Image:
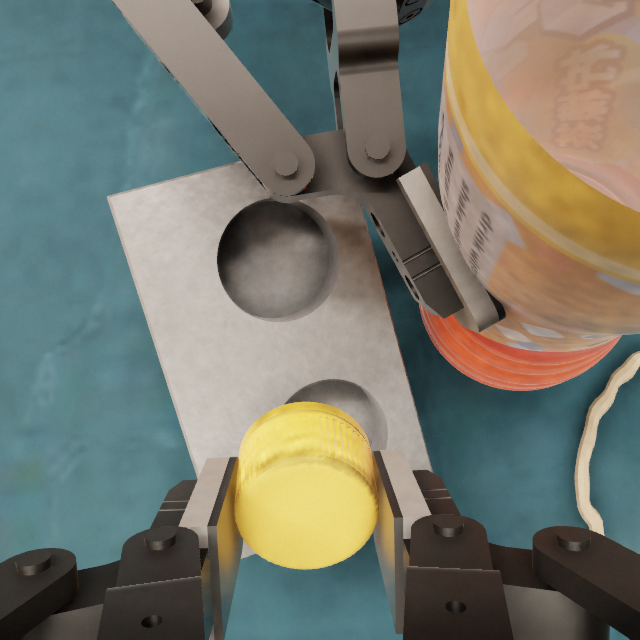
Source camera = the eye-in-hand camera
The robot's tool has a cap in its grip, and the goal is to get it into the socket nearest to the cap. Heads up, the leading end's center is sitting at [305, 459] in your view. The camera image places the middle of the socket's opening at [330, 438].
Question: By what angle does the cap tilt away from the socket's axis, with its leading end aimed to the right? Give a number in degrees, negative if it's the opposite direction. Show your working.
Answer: Leading end at [305, 459]
20 mm back along its center line: [307, 516]
If it were straight, that would be at [324, 487]
The difference has a component of 16.3 px to the left
At about 4.81 px/mm, that's 16.3 / 4.81 = 3.4 mm
Its rear end leans asin(3.4 / 20) = 10° that way, so its leading end points to the right
So: 10

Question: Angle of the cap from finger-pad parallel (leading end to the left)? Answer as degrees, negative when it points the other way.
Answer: 0

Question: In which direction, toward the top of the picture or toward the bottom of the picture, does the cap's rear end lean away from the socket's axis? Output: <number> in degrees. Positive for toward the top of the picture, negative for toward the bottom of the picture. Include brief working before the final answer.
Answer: Leading end at [305, 459]
20 mm back along its center line: [307, 516]
If it were straight, that would be at [324, 487]
The difference has a component of 29.9 px toward the bottom of the picture
At about 4.77 px/mm, that's 29.9 / 4.77 = 6.3 mm
Its rear end leans asin(6.3 / 20) = 18° that way, so its leading end points toward the top of the picture
So: -18

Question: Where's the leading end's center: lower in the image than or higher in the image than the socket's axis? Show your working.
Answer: Leading end at [305, 459], socket at [330, 438]
Gap along the axis ≈ 30.6 mm
Pushed straight in, it lands at [283, 427]
Its miss has a component of 13.3 px toward the top of the picture
Scale that way ≈ 3.55 px/mm
Offset = 13.3 / 3.55 = 3.7 mm
So: Higher
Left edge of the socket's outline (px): [271, 441]
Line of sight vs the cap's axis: 35°
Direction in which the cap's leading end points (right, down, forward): [-0.04, -0.40, 0.92]
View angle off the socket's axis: 20°
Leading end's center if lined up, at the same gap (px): [361, 471]
